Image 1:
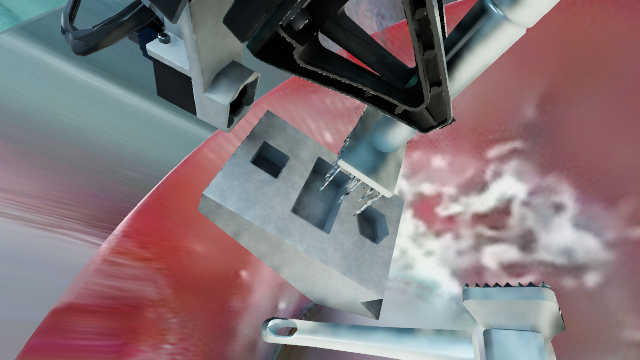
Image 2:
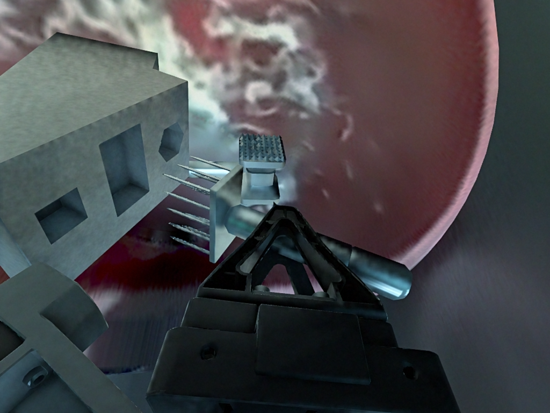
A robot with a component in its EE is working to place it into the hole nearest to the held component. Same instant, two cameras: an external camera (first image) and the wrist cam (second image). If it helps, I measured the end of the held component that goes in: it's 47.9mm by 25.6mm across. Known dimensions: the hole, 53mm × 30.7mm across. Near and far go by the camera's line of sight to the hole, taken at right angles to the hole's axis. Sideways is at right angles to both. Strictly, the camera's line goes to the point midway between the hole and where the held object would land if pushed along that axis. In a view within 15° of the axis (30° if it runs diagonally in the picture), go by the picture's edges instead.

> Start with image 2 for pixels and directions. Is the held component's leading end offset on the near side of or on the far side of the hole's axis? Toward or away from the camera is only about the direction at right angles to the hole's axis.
Far side
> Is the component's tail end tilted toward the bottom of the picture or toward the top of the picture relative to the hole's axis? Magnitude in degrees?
1 deg up
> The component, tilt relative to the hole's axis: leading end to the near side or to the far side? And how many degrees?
5 deg to the far side
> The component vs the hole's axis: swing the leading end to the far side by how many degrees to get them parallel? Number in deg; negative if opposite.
-5
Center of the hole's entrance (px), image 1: [323, 192]
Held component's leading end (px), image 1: [347, 176]
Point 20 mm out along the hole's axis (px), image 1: [337, 180]
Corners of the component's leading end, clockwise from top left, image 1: [342, 143], [373, 163], [353, 216], [316, 192]
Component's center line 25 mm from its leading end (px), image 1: [370, 152]
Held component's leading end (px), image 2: [179, 197]
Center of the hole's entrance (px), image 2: [128, 171]
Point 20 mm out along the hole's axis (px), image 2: [156, 183]
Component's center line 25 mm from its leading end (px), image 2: [215, 211]
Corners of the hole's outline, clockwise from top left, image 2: [98, 144], [140, 122], [149, 191], [117, 217]
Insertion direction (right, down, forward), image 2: [-0.92, -0.36, 0.12]
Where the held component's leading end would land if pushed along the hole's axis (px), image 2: [130, 177]
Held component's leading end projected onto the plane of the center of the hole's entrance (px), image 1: [322, 198]
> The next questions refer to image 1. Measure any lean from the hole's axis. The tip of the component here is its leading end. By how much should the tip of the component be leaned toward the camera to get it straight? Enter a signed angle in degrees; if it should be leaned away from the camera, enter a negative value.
-3°
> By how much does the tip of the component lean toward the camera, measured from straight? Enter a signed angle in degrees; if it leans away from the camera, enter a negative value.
3°
